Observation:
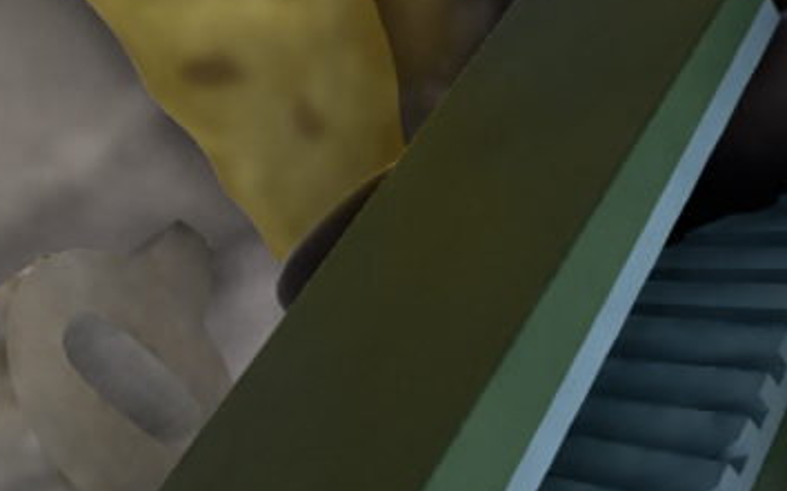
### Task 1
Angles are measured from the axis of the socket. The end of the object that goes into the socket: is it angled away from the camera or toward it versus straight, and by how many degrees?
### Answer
Away from the camera, 5°
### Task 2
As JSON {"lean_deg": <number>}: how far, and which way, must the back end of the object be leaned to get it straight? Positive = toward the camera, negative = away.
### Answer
{"lean_deg": -5}
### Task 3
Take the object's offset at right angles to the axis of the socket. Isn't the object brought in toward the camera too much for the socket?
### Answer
No
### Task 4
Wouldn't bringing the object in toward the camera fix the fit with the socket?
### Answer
Yes
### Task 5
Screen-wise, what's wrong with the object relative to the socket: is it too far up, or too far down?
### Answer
It's too far down on the screen.
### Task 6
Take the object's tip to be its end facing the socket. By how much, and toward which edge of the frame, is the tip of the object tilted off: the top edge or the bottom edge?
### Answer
4° toward the top edge
